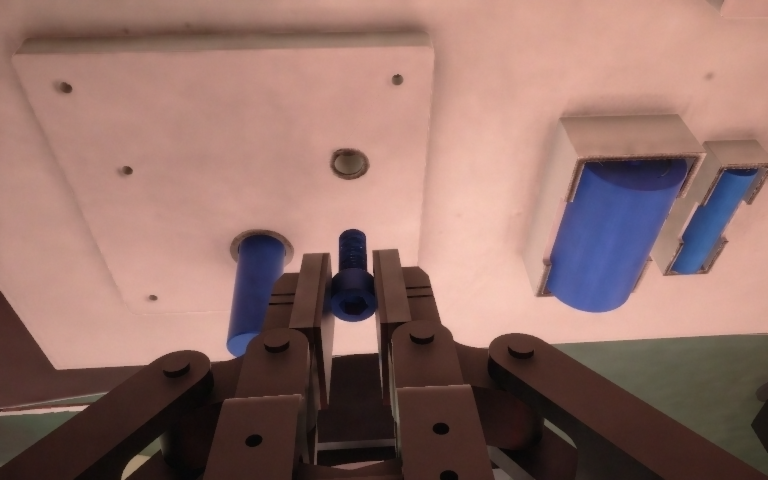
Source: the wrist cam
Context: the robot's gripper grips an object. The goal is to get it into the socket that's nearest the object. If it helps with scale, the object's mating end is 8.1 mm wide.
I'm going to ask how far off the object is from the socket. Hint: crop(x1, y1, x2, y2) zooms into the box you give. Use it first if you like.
crop(210, 70, 480, 340)
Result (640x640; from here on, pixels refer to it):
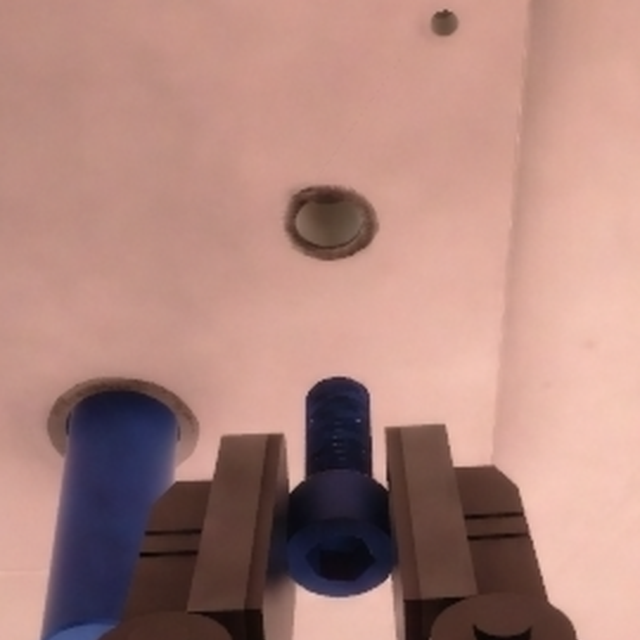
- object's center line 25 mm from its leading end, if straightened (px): (345, 557)
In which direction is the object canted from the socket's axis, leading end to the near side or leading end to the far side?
far side
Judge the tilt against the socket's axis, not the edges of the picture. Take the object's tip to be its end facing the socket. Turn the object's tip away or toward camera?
toward
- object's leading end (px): (337, 399)
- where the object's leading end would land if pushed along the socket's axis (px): (331, 278)
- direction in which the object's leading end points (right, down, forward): [-0.05, -0.63, 0.78]
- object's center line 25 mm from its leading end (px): (339, 540)
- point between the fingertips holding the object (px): (340, 534)
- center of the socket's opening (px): (329, 223)
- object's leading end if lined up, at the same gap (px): (335, 344)
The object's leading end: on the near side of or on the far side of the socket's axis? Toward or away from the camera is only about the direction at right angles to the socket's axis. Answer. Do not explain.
far side
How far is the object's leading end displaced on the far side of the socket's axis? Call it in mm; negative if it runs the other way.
9.5
